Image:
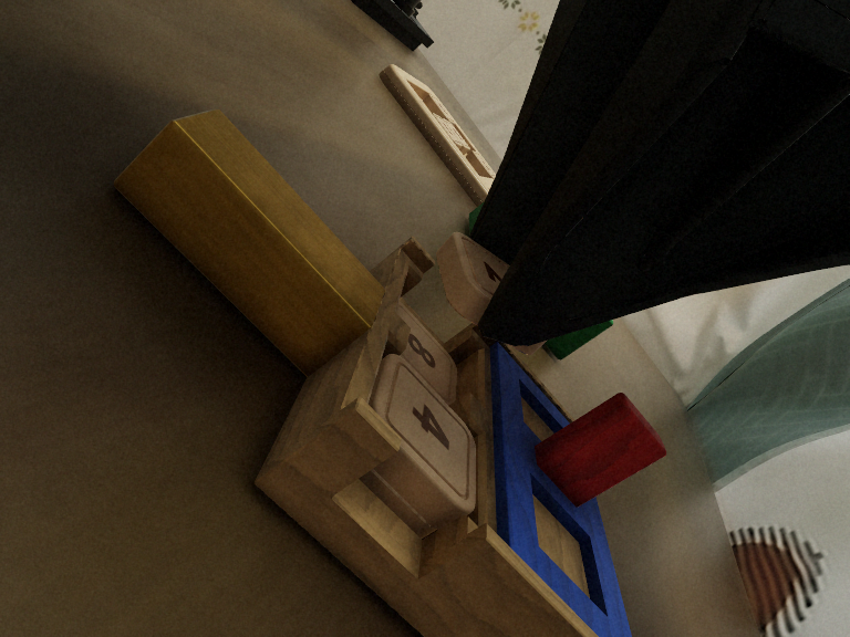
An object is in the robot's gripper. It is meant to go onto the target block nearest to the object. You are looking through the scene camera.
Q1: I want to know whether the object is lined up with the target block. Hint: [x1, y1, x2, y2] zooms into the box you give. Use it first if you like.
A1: [330, 220, 590, 480]
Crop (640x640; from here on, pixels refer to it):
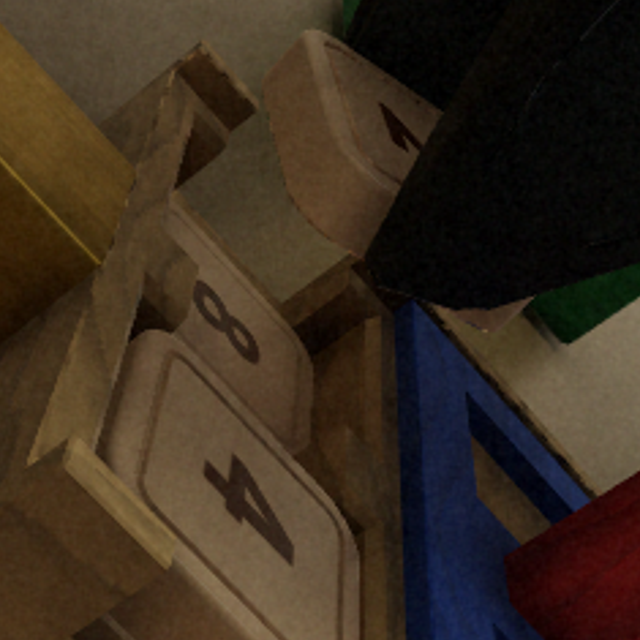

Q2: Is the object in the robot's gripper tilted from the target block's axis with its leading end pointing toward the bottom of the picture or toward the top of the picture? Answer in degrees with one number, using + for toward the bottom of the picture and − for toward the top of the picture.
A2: 9

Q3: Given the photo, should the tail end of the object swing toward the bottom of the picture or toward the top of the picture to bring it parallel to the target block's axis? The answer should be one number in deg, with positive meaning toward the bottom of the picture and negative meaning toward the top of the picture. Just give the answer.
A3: 9

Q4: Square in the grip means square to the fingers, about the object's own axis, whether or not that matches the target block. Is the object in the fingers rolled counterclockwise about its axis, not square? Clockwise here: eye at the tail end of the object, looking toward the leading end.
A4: Yes

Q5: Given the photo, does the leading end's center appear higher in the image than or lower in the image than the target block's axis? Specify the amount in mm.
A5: 1 mm higher

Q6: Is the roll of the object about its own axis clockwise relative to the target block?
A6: No

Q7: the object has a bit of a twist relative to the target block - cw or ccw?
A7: ccw

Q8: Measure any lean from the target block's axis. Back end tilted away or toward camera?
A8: toward

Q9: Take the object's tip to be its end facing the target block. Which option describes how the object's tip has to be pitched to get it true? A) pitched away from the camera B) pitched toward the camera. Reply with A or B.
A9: B

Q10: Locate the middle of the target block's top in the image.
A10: [227, 322]

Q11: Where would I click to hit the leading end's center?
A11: [376, 203]

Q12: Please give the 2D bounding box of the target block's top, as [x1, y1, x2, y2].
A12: [116, 173, 318, 489]

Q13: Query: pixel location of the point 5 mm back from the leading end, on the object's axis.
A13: [410, 168]

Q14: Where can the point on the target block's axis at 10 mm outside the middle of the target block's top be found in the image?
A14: [302, 267]

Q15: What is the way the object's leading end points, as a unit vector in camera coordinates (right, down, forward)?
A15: [-0.62, 0.67, 0.41]

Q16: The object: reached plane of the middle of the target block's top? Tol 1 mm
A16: No

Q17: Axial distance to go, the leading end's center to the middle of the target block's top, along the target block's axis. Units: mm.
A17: 20 mm

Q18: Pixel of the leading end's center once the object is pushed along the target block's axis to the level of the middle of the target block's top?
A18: [227, 314]
